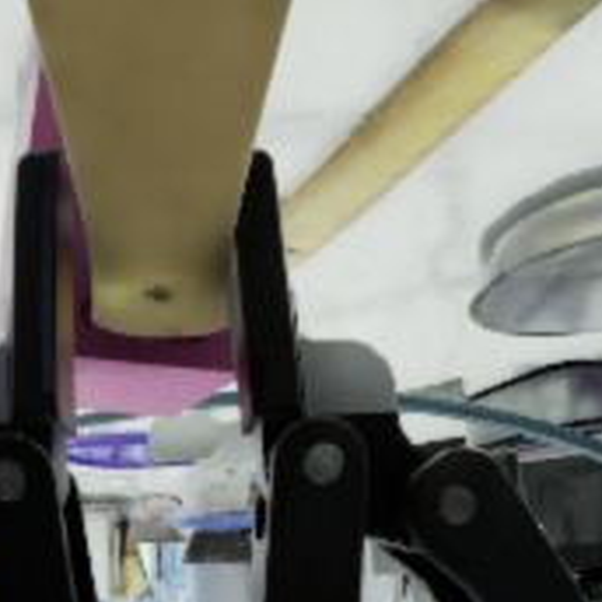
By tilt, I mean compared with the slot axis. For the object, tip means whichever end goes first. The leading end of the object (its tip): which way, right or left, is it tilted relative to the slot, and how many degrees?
Right, 18°

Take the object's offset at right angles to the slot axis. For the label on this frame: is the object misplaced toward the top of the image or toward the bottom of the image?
Bottom

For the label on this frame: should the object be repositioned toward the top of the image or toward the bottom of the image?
Top
